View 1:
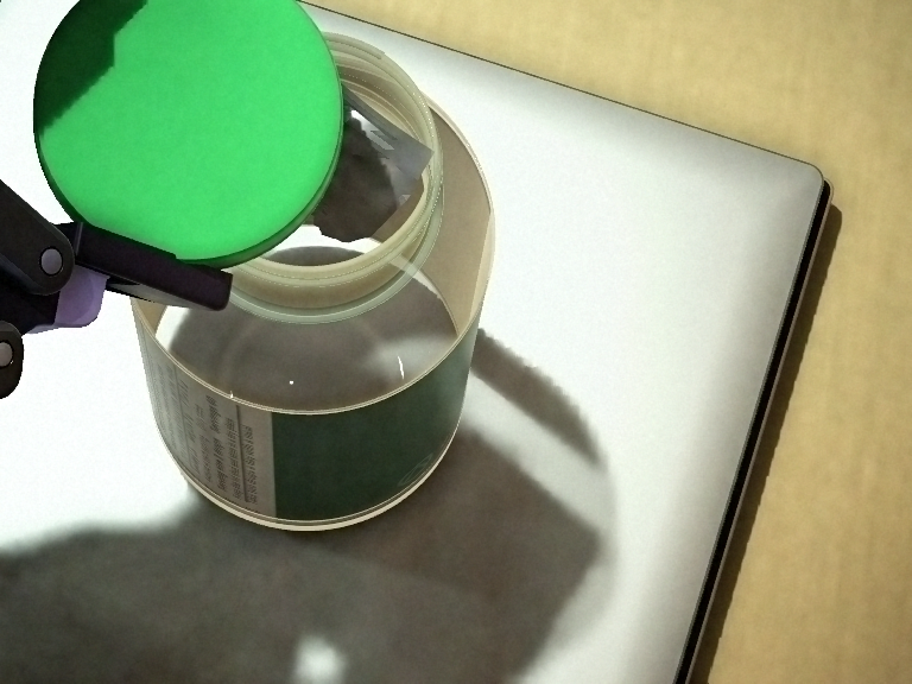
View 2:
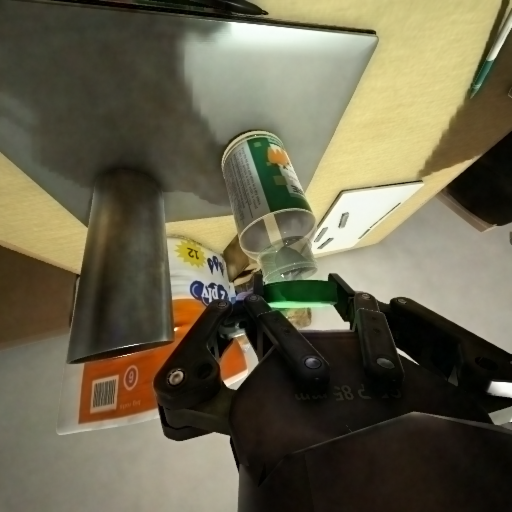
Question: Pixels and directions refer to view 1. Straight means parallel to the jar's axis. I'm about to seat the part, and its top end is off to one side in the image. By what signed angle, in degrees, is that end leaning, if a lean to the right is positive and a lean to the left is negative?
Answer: 2°
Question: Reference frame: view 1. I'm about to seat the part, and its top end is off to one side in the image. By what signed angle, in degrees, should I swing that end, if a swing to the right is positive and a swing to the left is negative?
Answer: -2°
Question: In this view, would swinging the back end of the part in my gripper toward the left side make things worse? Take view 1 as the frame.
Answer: No
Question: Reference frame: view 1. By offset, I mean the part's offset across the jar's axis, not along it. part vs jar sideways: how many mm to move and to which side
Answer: 22.8 mm, right
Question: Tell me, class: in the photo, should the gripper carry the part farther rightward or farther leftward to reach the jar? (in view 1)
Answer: It should carry it farther rightward.
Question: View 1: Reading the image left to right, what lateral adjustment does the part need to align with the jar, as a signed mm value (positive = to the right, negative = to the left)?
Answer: +22.8 mm
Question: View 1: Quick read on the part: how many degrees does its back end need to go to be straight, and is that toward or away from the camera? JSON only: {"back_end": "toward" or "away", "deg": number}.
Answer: {"back_end": "away", "deg": 14}
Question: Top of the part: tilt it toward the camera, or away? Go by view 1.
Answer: Away
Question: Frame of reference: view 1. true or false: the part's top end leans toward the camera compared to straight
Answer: true
